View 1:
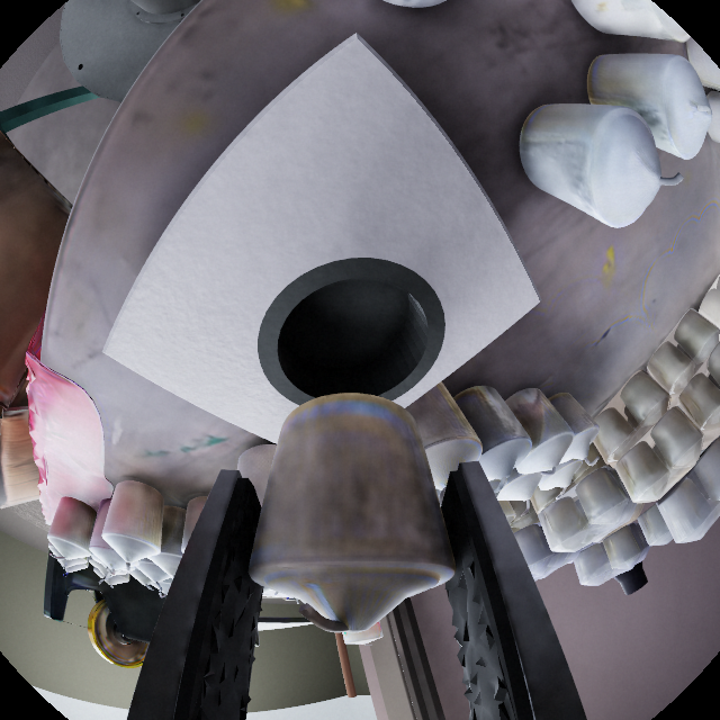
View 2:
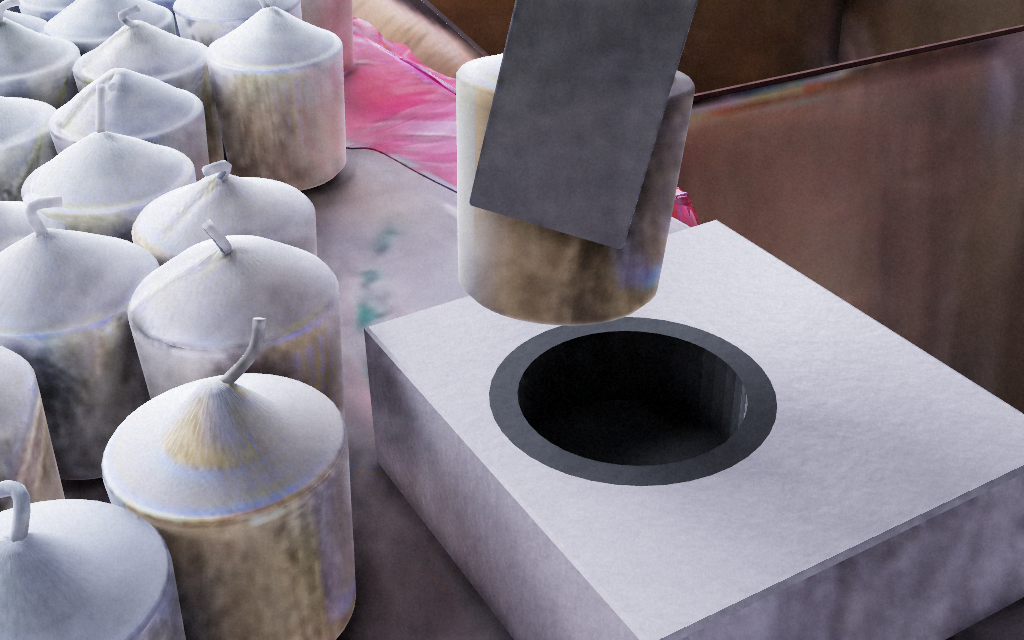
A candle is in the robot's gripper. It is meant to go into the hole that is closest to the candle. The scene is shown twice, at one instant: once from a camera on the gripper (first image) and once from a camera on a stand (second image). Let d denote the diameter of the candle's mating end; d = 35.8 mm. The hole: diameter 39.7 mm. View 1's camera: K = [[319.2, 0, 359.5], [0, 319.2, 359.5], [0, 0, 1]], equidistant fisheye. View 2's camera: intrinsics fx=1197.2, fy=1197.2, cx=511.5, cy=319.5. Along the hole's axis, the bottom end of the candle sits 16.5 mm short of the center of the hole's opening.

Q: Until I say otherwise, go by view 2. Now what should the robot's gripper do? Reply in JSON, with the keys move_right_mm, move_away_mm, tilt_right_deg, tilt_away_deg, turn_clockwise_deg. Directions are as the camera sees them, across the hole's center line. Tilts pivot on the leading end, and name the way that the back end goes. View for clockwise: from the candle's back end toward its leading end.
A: {"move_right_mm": 13.4, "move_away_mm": -6.6, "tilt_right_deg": -3, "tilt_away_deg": -9, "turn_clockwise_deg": 0}
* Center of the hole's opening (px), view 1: [355, 348]
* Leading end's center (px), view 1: [349, 435]
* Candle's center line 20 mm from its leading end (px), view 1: [350, 508]
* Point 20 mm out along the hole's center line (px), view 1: [372, 405]
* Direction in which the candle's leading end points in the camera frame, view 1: [-0.03, -0.62, 0.78]
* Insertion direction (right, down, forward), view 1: [-0.20, -0.63, 0.75]
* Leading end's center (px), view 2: [556, 290]
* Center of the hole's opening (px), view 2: [631, 392]
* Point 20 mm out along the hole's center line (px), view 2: [636, 294]
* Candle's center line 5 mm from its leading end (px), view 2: [558, 263]
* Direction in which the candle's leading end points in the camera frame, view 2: [-0.04, 0.92, 0.39]
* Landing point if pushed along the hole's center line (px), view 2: [556, 369]
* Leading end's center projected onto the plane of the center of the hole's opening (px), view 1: [339, 390]
